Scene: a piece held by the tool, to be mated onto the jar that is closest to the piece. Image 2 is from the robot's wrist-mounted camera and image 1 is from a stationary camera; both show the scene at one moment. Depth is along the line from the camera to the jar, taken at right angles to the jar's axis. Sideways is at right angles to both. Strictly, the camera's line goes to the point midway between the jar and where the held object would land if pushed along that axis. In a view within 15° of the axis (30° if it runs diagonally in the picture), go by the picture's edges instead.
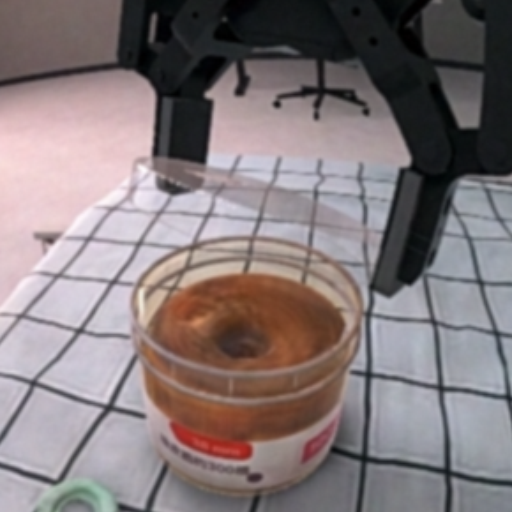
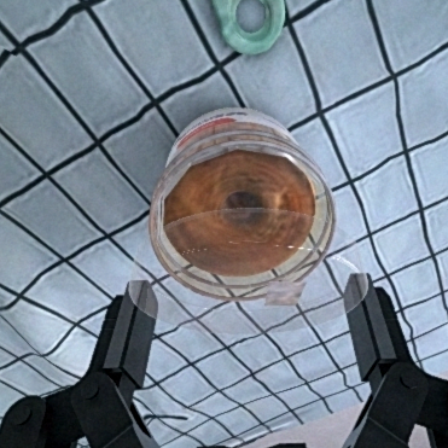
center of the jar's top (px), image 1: [245, 291]
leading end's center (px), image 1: [253, 228]
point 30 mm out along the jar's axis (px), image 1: [243, 211]
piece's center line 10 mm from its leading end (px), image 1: [261, 198]
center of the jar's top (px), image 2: [246, 235]
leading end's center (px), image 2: [249, 274]
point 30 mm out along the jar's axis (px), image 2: [253, 279]
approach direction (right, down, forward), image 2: [-0.12, -0.58, 0.81]
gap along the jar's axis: 2.30 cm
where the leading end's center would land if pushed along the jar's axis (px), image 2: [244, 241]
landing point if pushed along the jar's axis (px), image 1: [253, 287]
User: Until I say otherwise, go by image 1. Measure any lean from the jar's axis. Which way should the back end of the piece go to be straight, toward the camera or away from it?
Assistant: Toward the camera, by 16°.
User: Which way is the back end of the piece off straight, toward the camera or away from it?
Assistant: Away from the camera, by 16°.
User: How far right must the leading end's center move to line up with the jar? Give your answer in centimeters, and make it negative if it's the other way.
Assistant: -0.29
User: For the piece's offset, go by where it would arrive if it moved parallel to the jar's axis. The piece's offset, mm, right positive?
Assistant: 2.9 mm
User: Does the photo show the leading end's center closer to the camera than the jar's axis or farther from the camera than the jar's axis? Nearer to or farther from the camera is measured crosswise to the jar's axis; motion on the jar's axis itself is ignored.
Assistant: farther
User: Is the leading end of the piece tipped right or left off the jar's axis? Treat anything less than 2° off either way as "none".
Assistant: left
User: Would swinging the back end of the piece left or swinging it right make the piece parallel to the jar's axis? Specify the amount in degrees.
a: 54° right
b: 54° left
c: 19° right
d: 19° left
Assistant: d
